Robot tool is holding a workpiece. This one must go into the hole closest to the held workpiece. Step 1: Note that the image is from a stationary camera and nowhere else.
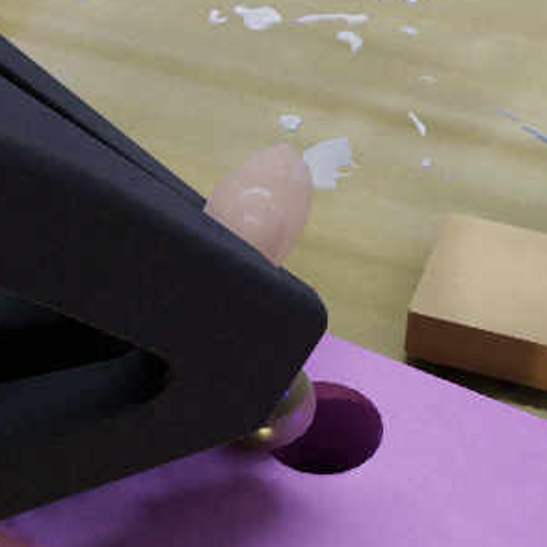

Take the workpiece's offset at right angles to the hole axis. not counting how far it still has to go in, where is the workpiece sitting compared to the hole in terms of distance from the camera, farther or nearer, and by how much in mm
farther, 1.7 mm

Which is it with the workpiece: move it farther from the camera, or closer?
Move it closer to the camera, 1.7 mm.

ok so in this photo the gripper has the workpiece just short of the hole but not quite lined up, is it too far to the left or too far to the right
too far to the left

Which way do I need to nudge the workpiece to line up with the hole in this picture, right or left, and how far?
Right, 6.2 mm
